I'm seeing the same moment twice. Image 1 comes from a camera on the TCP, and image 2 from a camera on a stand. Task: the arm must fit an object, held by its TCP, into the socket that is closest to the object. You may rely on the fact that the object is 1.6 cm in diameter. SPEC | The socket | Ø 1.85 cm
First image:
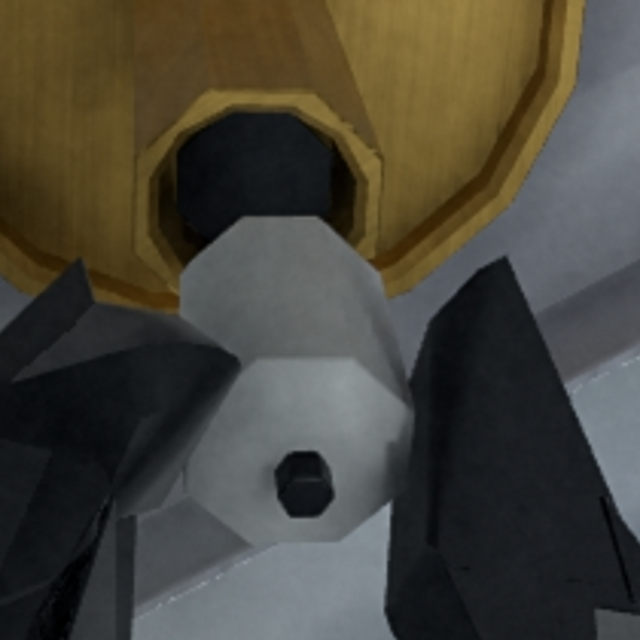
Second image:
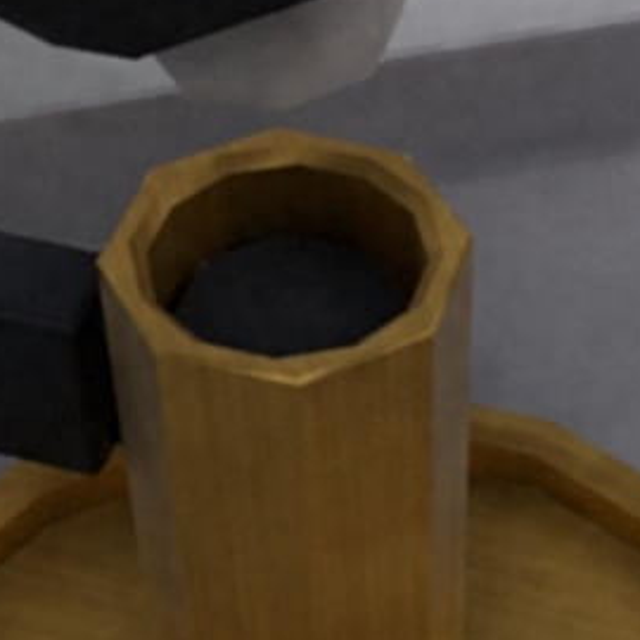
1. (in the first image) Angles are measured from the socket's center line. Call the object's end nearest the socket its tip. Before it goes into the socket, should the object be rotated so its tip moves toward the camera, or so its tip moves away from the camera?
It should be rotated so its tip moves away from the camera.
